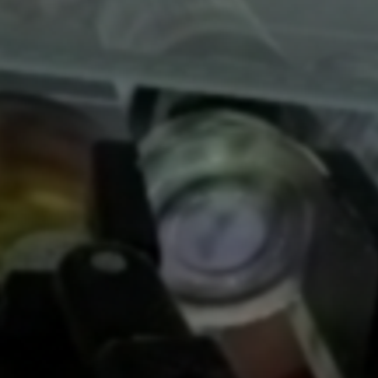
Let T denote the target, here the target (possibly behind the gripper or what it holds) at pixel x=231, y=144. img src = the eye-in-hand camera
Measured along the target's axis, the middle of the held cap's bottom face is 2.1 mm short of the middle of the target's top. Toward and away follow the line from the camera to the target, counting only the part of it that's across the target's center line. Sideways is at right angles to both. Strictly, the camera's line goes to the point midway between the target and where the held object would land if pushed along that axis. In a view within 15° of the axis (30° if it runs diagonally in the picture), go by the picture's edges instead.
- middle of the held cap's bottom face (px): (207, 187)
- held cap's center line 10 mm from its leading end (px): (217, 224)
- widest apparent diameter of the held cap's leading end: 186 px
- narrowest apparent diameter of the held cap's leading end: 150 px
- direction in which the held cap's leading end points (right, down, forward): [0.02, -0.54, 0.84]
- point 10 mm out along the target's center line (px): (245, 171)
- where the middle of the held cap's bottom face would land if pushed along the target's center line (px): (205, 182)
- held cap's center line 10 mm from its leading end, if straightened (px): (220, 217)
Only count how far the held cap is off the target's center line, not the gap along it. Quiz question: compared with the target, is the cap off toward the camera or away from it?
Away from it
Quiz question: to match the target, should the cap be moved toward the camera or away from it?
Toward it
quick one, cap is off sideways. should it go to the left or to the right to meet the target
to the right
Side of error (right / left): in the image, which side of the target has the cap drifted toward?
Left
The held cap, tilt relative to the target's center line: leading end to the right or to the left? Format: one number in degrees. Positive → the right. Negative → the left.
4.6
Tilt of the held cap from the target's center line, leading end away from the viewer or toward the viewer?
toward
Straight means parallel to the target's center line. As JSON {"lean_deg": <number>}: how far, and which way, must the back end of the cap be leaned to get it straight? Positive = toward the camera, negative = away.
{"lean_deg": 6.2}
